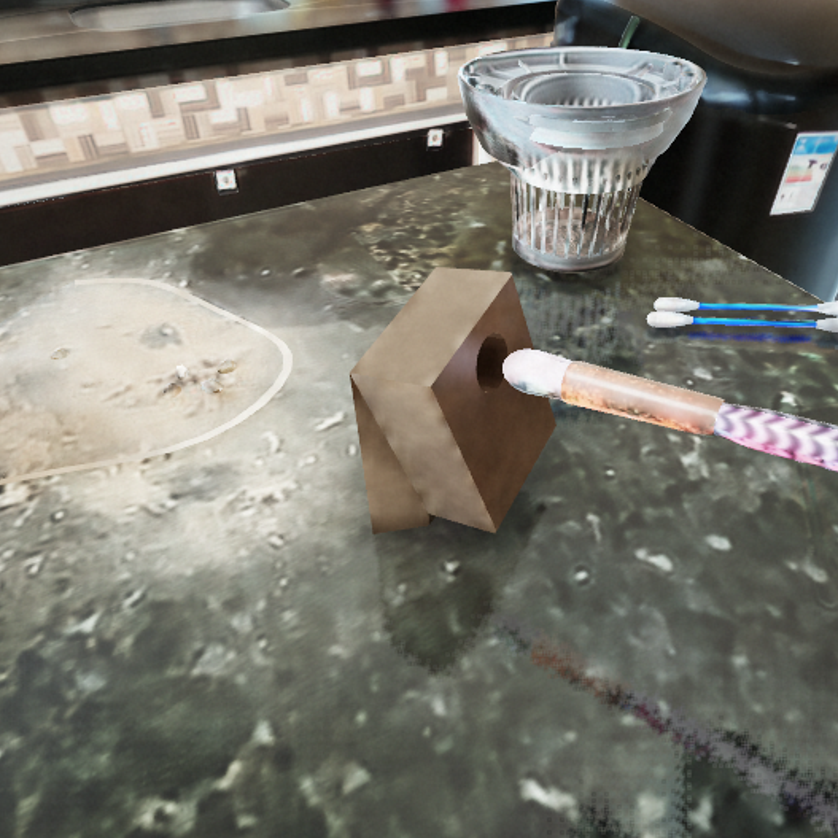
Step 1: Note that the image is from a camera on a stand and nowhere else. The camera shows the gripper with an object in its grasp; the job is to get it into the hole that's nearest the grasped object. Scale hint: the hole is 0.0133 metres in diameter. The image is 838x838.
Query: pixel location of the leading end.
x=504, y=364
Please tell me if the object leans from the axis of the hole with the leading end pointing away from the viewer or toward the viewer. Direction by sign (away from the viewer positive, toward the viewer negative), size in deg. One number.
-4
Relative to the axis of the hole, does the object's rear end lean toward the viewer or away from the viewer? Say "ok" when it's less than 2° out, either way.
away
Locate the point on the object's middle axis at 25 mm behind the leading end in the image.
x=611, y=391
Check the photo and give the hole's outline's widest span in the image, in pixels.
61
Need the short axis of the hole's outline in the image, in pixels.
31
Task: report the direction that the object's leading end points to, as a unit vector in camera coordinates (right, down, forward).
[-0.86, -0.27, 0.44]
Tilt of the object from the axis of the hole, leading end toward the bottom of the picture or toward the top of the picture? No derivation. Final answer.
up
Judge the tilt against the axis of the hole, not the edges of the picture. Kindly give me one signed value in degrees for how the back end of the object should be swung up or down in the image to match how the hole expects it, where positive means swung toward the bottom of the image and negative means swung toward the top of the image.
-5°
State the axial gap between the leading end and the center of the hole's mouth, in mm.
2.9
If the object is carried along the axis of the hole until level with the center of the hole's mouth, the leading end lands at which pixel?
x=493, y=363
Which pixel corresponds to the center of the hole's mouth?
x=492, y=363
